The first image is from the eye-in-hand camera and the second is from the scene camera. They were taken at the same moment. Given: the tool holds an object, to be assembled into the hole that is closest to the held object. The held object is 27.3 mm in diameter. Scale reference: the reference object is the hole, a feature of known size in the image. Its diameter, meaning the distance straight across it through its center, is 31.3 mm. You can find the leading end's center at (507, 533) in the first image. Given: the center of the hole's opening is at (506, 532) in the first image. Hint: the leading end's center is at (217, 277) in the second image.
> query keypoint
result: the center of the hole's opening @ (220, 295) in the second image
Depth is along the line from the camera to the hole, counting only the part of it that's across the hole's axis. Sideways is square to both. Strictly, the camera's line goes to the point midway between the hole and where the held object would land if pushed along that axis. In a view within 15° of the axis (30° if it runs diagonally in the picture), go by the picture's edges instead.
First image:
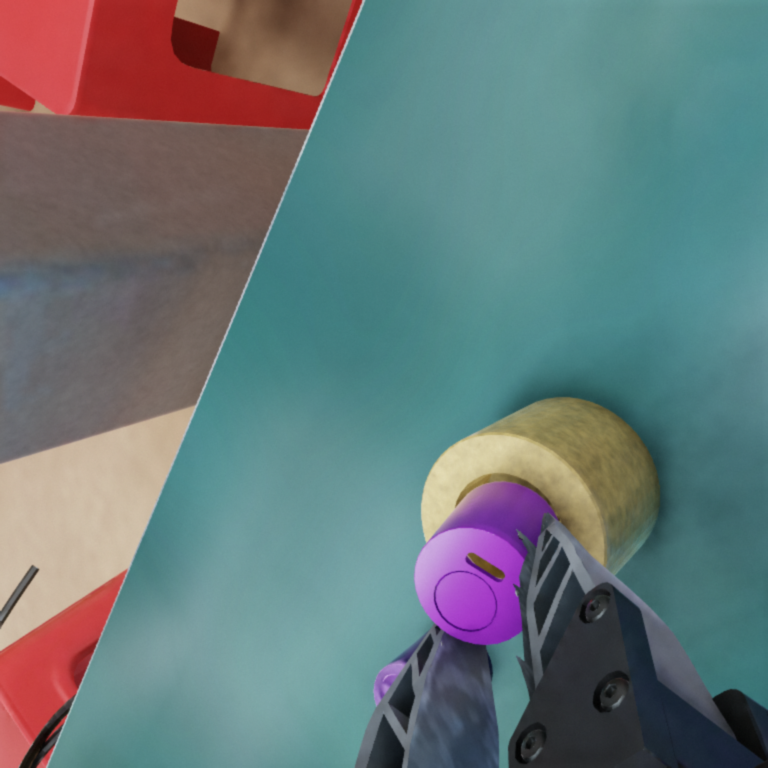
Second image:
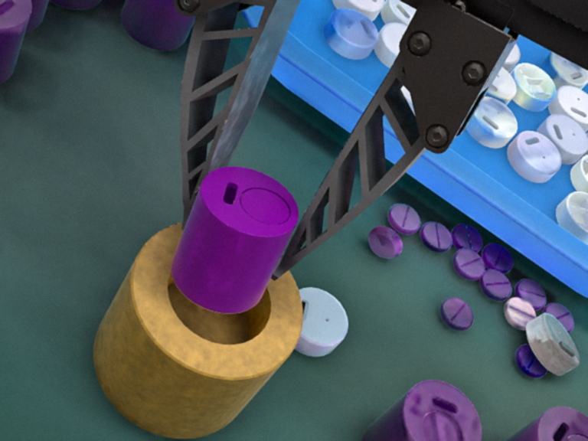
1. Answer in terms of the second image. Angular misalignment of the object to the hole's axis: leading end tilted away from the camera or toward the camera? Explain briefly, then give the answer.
Leading end at (217, 277)
30 mm back along its center line: (250, 200)
If it were straight, that would be at (256, 219)
The difference has a component of 14.4 px away from the camera
At about 2.84 px/mm, that's 14.4 / 2.84 = 5.1 mm
Its rear end leans asin(5.1 / 30) = 10° that way, so its leading end points toward the camera
So: Toward

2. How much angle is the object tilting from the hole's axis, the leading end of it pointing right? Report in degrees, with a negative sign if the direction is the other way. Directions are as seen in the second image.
8
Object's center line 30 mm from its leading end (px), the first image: (473, 587)
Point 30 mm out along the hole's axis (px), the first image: (447, 577)
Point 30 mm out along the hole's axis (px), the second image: (259, 239)
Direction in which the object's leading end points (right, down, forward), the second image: [-0.34, 0.72, 0.61]
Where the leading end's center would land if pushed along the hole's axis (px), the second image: (210, 287)
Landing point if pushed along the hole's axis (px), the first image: (516, 525)
